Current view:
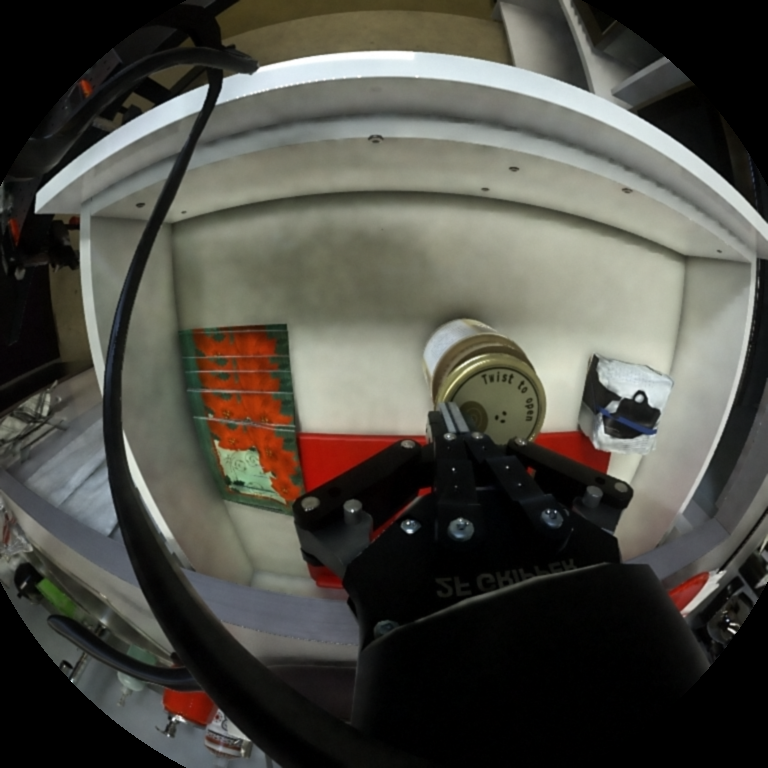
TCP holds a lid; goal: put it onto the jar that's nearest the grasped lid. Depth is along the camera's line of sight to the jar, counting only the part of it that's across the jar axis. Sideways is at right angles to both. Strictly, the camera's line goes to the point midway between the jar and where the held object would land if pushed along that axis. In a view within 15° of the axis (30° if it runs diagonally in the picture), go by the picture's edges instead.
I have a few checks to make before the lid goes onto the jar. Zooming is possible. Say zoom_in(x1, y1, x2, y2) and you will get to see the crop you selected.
zoom_in(380, 290, 590, 500)
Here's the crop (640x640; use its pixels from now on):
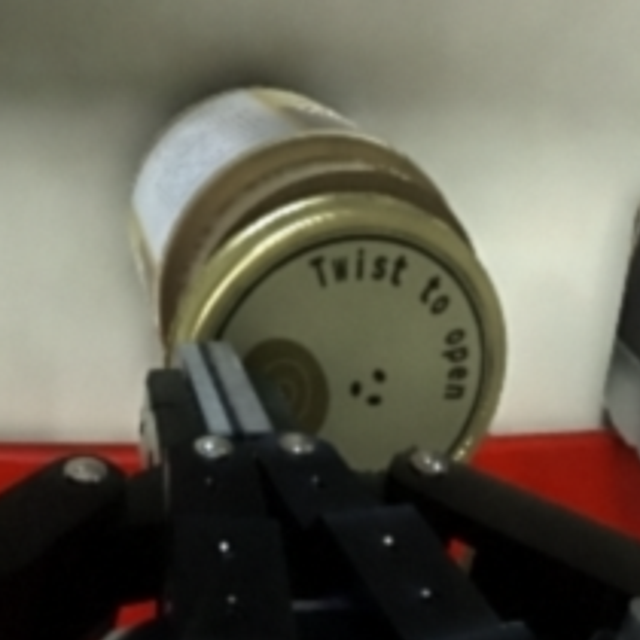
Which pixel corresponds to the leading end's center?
[337, 369]
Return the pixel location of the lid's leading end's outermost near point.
[235, 233]
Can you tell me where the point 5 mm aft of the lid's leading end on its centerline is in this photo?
[345, 378]
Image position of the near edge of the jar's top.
[253, 204]
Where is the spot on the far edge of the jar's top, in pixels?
[413, 430]
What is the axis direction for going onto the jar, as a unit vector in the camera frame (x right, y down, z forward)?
[0.02, -0.36, 0.93]
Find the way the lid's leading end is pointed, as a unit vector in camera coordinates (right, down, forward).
[0.01, -0.27, 0.96]
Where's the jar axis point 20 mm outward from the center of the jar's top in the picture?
[373, 368]
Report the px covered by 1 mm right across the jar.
4.8
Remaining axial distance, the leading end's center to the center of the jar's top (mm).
6.0 mm
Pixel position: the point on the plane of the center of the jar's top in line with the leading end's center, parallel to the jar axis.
[329, 357]
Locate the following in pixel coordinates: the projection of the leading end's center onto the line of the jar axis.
[351, 338]
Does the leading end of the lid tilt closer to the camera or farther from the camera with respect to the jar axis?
Farther
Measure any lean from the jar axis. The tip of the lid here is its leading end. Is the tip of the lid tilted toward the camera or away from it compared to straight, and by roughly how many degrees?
Away from the camera, 4°
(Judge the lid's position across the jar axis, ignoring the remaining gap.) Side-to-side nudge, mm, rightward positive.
6.0 mm
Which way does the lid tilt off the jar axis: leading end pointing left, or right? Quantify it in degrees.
Left, 4°
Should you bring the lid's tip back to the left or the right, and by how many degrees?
The right, 4°
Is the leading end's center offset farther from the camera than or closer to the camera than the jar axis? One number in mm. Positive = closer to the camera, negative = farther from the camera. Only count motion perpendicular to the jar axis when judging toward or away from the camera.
-4.2
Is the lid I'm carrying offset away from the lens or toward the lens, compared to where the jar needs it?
It's offset away from the lens.
